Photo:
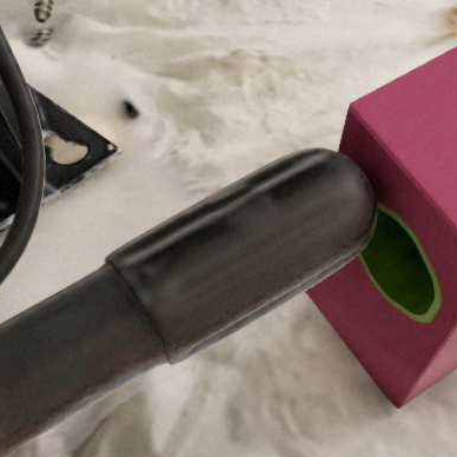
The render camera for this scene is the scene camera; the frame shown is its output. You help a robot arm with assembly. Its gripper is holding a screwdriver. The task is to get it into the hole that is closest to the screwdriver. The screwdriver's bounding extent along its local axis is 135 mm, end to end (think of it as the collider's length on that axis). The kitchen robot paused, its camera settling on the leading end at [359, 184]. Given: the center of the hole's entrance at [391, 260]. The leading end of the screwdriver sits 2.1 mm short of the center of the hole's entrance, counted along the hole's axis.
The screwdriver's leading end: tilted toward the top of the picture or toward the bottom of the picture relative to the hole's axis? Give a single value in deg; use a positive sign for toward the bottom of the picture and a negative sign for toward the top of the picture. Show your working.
Leading end at [359, 184]
50 mm back along its center line: [93, 342]
If it were straight, that would be at [91, 339]
The difference has a component of 3.3 px toward the bottom of the picture
At about 6.78 px/mm, that's 3.3 / 6.78 = 0.5 mm
Its rear end leans asin(0.5 / 50) = 1° that way, so its leading end points toward the top of the picture
Final answer: -1
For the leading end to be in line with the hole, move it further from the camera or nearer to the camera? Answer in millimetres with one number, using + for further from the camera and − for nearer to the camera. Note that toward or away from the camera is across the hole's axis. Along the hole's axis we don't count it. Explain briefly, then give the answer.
Leading end at [359, 184], hole at [391, 260]
Gap along the axis ≈ 2.1 mm
Pushed straight in, it lands at [368, 179]
Its miss has a component of 22.0 px nearer to the camera
Scale that way ≈ 2.53 px/mm
Offset = 22.0 / 2.53 = 8.7 mm
Final answer: 8.7
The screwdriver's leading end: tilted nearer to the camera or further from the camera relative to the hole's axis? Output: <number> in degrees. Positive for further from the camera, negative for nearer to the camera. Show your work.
If it were straight, the screwdriver would be seen about 64° from end-on
It's seen about 66° from end-on
Its rear end leans 66 - 64 = 2° further from the camera, so its leading end points nearer to the camera
Final answer: -2
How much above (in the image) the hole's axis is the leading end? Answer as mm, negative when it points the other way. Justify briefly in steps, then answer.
Leading end at [359, 184], hole at [391, 260]
Gap along the axis ≈ 2.1 mm
Pushed straight in, it lands at [368, 179]
Its miss has a component of 81.4 px toward the top of the picture
Scale that way ≈ 5.8 px/mm
Offset = 81.4 / 5.8 = 14.0 mm
Final answer: 14.0
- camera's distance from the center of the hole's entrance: 14.7 cm
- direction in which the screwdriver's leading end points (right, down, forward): [0.81, -0.50, 0.30]
